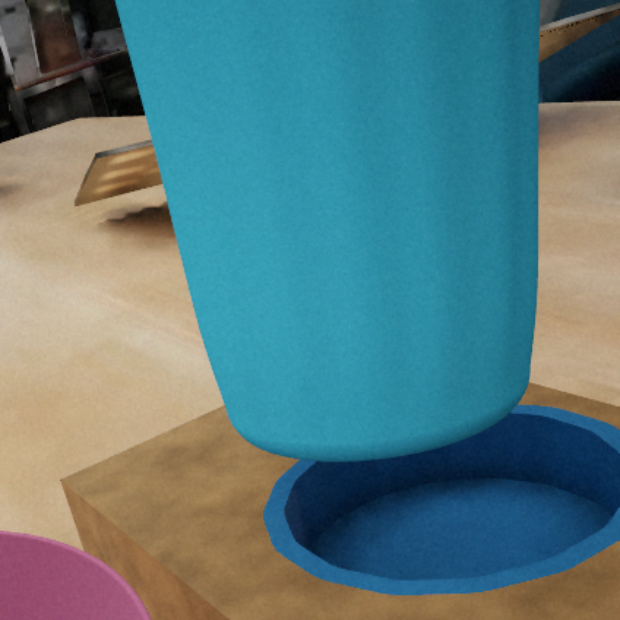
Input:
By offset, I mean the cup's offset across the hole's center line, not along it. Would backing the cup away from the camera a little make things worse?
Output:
Yes

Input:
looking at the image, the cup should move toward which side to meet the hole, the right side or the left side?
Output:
the right side

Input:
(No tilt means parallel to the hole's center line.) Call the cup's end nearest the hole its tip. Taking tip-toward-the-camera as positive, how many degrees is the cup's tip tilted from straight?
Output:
5 degrees

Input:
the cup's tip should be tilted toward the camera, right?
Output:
no

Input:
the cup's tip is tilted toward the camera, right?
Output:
yes

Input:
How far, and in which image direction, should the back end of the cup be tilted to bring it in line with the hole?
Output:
2° to the left

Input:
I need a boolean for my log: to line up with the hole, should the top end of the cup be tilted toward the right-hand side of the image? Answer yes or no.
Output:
no

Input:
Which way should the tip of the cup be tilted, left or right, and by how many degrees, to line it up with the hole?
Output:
Right, 2 degrees
